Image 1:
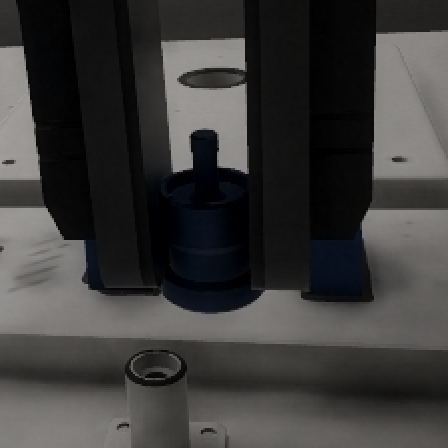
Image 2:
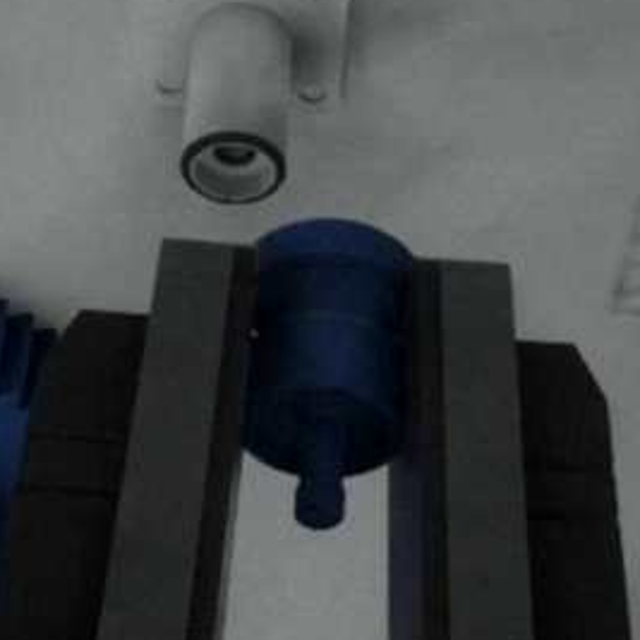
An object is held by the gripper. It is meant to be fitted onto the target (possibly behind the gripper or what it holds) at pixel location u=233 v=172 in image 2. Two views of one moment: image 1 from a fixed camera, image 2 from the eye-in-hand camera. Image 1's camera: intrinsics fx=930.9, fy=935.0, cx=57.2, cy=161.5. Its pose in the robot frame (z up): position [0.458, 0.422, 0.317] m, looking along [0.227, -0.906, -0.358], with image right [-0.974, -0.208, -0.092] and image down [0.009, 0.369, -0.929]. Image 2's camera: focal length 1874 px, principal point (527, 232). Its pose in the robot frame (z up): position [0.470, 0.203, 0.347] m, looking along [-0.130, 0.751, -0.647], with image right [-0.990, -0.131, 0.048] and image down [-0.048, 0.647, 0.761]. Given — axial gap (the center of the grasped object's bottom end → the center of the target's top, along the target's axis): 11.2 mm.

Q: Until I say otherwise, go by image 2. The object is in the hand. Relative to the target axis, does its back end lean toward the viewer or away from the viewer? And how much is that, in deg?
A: 1.1° away
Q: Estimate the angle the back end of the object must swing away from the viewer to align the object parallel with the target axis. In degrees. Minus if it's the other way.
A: -1.1
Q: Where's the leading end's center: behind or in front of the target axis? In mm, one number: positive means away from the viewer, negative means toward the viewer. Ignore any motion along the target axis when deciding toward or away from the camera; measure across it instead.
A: -1.7
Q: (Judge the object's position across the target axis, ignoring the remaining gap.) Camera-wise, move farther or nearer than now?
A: Farther
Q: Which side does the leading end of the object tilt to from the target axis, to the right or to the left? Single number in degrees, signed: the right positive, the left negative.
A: +1.0
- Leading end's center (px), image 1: (212, 287)
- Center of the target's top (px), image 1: (155, 365)
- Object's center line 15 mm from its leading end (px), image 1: (206, 182)
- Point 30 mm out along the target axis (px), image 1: (142, 159)
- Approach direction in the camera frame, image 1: [0.09, 0.93, 0.36]
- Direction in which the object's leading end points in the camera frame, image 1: [0.11, 0.92, 0.37]
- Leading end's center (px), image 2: (330, 272)
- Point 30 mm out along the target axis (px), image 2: (210, 491)
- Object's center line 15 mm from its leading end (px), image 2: (322, 438)
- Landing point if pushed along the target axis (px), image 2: (333, 163)
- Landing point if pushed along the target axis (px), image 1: (215, 360)
